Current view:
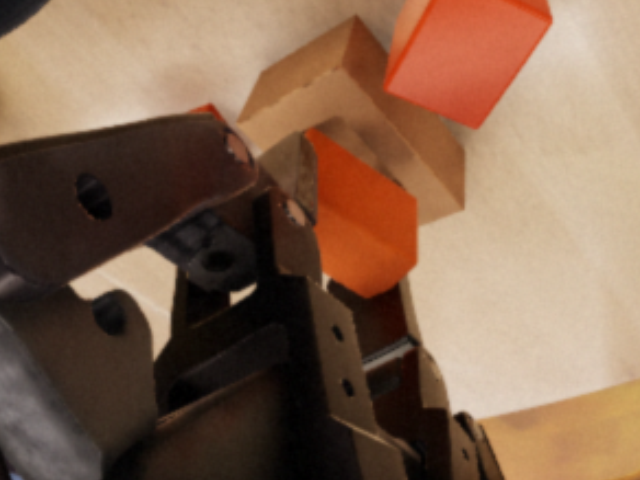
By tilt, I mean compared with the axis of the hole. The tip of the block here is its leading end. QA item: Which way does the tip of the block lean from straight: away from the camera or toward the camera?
The tip leans 12° away from the camera.

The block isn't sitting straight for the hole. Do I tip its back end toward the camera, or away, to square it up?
Away

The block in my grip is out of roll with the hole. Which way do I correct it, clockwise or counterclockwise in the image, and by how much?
Clockwise, by 17°.

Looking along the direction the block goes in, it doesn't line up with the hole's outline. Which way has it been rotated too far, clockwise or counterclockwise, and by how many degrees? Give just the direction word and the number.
counterclockwise 17

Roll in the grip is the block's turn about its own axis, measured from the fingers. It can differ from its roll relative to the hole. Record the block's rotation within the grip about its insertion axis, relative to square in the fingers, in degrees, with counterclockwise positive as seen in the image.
+20°

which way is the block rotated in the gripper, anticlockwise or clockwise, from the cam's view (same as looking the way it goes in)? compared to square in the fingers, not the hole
anticlockwise

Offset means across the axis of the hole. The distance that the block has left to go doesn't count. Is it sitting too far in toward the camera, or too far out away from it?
Too far in toward the camera

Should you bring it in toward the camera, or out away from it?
Out away from it
